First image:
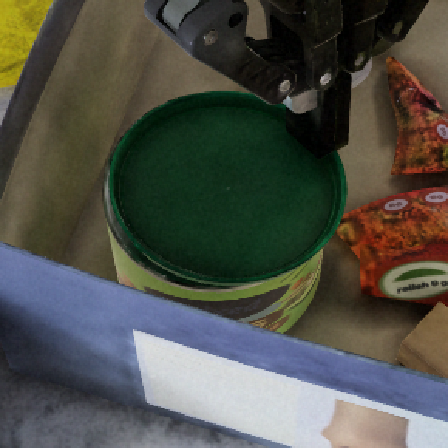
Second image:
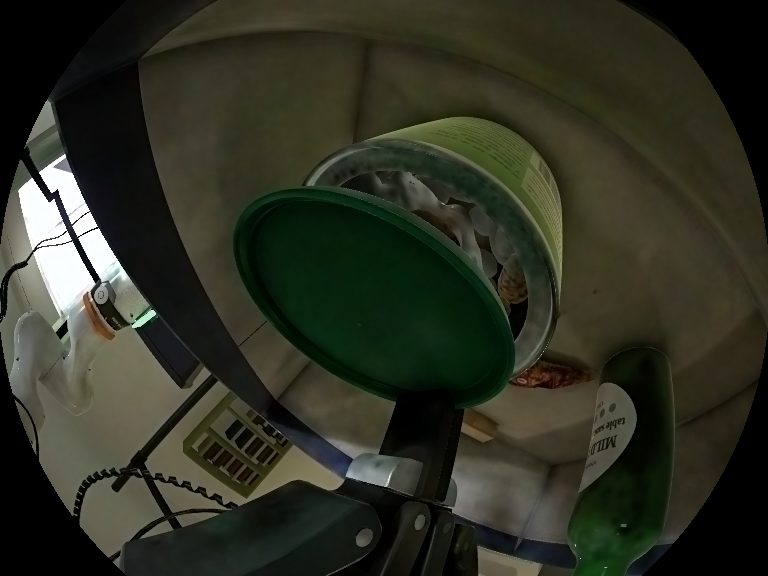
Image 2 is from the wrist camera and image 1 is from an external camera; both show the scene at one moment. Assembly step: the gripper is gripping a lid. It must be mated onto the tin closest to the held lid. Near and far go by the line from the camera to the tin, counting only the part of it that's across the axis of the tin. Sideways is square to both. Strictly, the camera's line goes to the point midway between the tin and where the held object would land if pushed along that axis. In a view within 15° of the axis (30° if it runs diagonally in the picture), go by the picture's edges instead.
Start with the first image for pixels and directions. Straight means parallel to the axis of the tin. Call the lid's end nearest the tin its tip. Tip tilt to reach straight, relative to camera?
6.9° away from the camera.

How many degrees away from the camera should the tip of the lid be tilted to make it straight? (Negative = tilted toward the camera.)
6.9°

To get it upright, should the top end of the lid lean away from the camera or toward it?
toward

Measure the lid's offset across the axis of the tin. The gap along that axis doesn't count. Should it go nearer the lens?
No

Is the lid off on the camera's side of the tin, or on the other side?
the camera's side

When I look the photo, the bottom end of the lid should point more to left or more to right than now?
right

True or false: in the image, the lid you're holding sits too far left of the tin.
False

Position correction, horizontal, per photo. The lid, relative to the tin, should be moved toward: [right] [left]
Left

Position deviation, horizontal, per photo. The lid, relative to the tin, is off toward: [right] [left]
Right
